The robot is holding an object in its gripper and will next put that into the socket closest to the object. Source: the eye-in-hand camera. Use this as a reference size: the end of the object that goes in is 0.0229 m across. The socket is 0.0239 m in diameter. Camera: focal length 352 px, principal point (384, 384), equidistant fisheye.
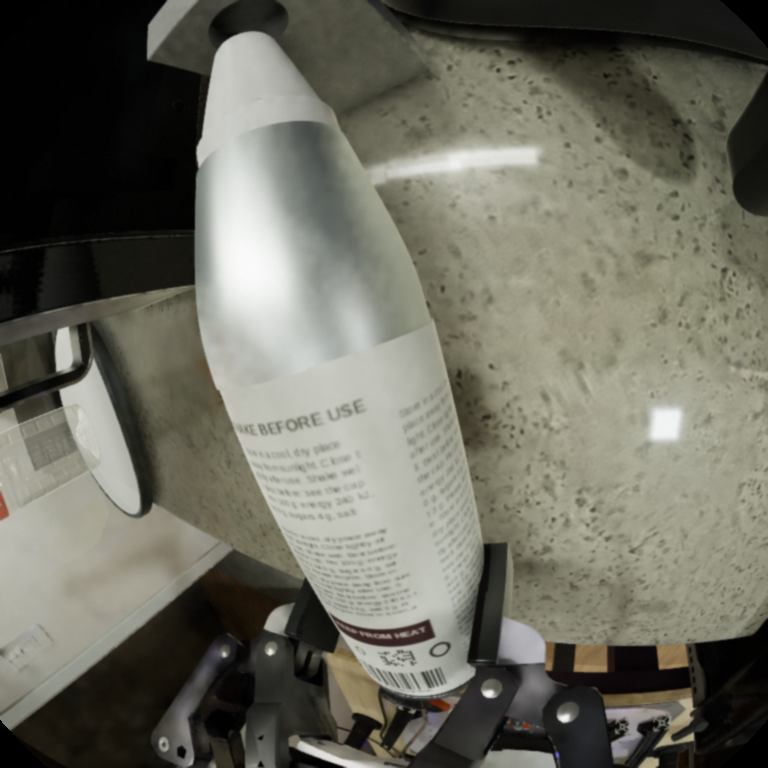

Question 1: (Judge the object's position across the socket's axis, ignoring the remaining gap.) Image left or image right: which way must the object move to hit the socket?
Image right
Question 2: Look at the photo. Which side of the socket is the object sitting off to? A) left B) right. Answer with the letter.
A
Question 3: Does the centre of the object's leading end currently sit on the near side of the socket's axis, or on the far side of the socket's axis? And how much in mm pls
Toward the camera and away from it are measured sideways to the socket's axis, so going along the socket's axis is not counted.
3 mm to the far side
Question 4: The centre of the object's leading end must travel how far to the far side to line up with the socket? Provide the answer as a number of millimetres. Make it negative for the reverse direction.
-3
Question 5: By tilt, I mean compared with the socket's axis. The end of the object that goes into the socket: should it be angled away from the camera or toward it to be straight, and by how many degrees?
Away from the camera, 3°
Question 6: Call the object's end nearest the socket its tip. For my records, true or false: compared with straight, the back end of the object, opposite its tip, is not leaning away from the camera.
False
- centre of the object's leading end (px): (244, 48)
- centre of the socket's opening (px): (248, 26)
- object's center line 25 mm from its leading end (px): (257, 106)
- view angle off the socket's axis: 38°
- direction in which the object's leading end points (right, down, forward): [-0.27, -0.93, -0.23]
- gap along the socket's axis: 7 mm
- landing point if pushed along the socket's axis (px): (242, 35)
